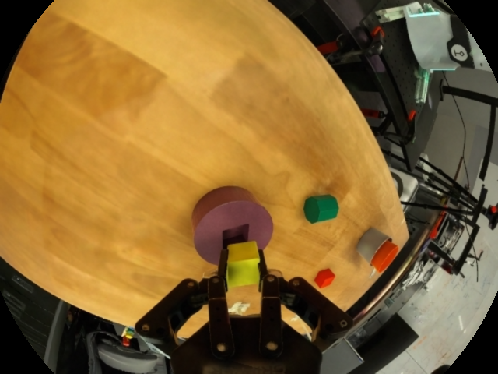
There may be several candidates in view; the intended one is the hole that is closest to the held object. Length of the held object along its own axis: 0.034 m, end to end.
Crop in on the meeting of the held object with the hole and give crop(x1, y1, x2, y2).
crop(180, 210, 280, 310)
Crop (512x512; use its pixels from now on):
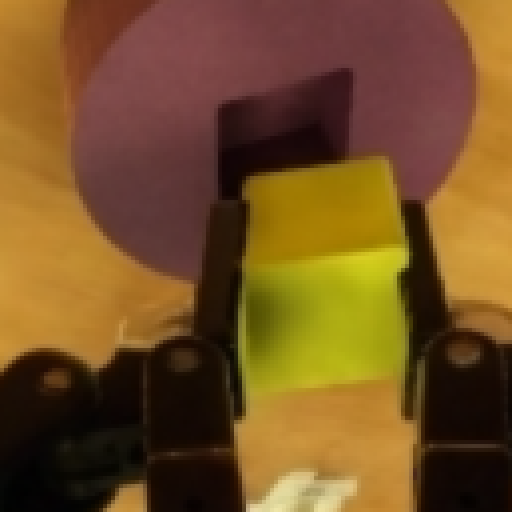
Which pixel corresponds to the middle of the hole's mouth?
[285, 141]
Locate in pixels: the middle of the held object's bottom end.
[315, 227]
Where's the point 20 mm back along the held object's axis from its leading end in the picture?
[318, 280]
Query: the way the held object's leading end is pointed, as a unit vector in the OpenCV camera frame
[-0.06, -0.16, 0.99]
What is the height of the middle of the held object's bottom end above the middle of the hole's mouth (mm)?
23
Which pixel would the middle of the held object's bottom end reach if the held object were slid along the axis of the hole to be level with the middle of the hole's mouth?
[285, 158]
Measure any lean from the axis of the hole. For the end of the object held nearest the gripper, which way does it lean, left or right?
left
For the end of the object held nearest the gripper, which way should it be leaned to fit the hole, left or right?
right
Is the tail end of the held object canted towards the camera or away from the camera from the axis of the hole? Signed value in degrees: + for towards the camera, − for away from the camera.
+19
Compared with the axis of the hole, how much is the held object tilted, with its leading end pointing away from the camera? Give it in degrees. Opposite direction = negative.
+19
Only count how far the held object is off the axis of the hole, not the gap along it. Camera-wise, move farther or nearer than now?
Nearer
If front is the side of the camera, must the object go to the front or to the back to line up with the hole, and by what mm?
To the front, 4 mm.
